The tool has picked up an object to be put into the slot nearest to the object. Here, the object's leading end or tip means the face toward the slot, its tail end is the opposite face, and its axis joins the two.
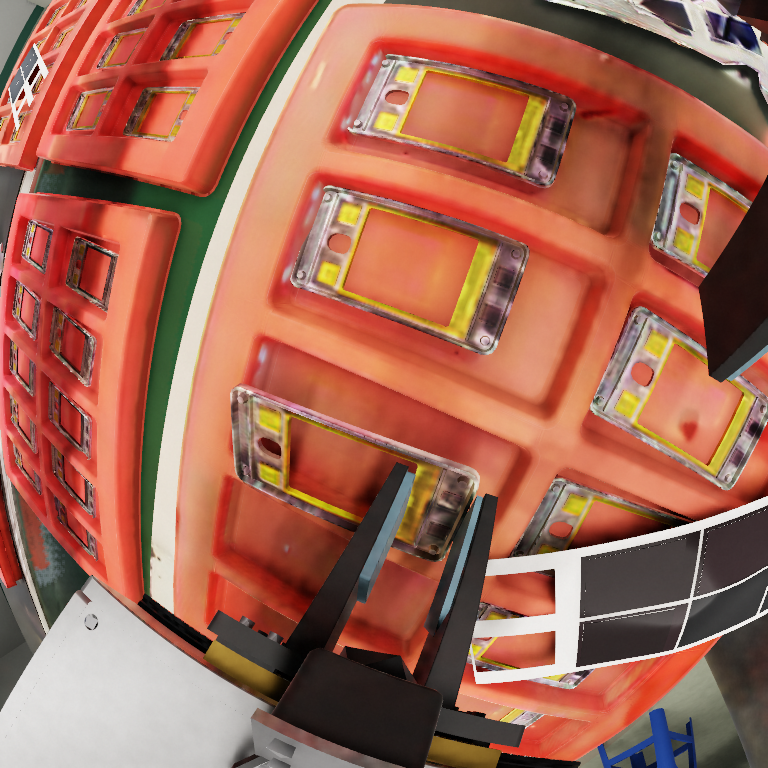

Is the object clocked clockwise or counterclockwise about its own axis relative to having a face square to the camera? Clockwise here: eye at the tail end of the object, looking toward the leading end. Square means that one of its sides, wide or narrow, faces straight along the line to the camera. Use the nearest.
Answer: counterclockwise
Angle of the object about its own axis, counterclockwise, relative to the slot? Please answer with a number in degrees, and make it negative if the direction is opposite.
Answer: 5
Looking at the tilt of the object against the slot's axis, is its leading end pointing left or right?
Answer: right
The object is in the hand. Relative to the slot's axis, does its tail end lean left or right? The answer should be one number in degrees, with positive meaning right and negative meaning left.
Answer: -5
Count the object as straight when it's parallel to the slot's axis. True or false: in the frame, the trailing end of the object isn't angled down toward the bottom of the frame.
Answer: False
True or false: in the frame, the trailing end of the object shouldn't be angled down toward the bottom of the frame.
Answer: True
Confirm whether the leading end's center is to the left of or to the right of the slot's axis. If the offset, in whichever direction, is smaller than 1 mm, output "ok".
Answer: left
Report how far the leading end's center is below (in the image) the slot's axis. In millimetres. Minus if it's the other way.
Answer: -0.2
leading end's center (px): (340, 473)
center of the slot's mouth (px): (364, 457)
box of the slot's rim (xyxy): [229, 330, 539, 573]
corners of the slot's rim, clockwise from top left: (260, 330), (539, 452), (468, 573), (229, 454)
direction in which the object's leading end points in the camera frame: [0.33, -0.41, 0.85]
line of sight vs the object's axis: 46°
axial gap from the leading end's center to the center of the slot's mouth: 19.7 mm
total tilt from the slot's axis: 16°
